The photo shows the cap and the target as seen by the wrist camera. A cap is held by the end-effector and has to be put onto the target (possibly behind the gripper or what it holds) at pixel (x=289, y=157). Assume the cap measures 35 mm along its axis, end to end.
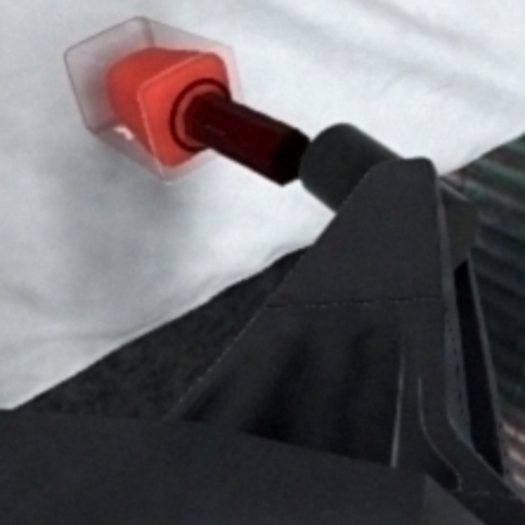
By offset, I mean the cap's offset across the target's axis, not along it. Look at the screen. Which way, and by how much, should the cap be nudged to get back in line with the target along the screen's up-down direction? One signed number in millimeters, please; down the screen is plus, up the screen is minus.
+3.4 mm

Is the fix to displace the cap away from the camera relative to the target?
No

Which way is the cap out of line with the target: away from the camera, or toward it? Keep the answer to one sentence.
It is out of line away from the camera.

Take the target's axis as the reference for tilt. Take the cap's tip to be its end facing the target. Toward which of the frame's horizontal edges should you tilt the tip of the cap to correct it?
Toward the bottom edge

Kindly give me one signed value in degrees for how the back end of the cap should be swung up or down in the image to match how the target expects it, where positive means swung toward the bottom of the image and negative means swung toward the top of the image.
-8°

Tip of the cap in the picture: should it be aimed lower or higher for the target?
lower
